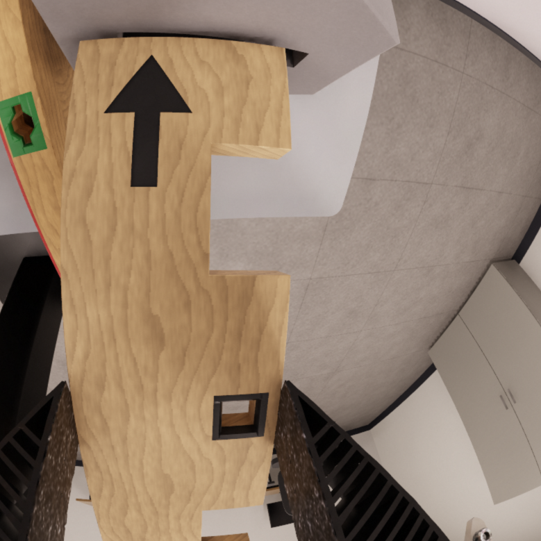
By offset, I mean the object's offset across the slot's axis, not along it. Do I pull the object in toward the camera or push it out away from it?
Push it out away from the camera, 9 mm.
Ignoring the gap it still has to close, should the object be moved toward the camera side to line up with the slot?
No
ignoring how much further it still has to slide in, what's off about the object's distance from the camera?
it's too close
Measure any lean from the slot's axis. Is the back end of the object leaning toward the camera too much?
Yes
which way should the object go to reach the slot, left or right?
right
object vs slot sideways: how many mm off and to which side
12 mm, left
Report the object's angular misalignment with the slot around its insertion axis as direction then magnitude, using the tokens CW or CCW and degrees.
CCW 3.4
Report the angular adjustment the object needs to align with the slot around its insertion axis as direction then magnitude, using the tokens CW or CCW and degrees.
CW 3.4
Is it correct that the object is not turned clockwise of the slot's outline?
Yes
